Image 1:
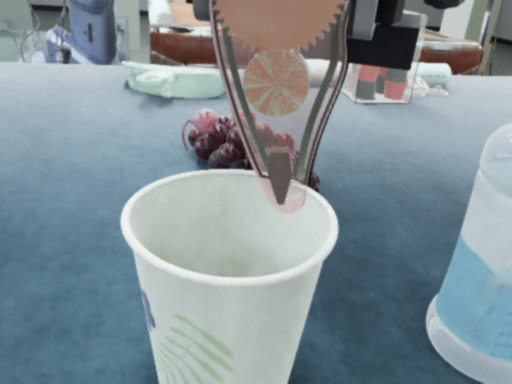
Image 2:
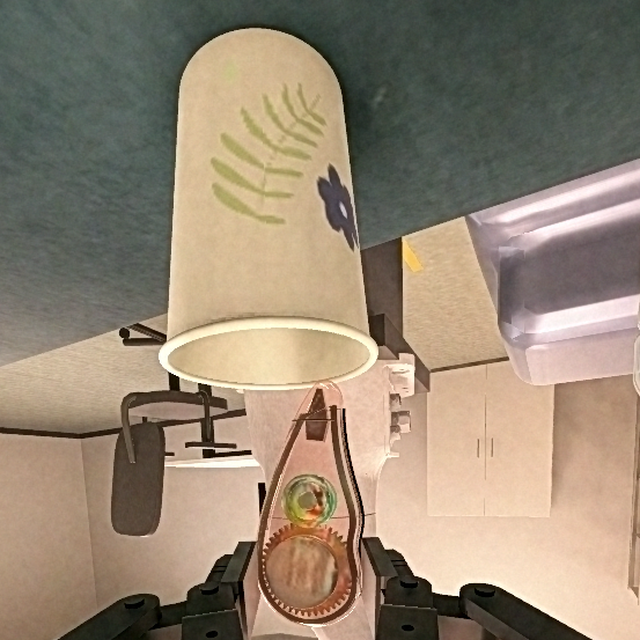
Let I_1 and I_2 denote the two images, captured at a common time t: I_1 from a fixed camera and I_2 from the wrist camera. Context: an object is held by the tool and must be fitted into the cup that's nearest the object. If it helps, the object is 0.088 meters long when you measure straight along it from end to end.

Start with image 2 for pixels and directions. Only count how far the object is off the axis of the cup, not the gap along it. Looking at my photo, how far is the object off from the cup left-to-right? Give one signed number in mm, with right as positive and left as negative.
+18.5 mm
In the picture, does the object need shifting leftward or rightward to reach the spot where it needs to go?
It needs shifting leftward.
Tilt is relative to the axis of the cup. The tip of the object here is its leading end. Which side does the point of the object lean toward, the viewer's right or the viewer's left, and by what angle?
The viewer's right, 6°
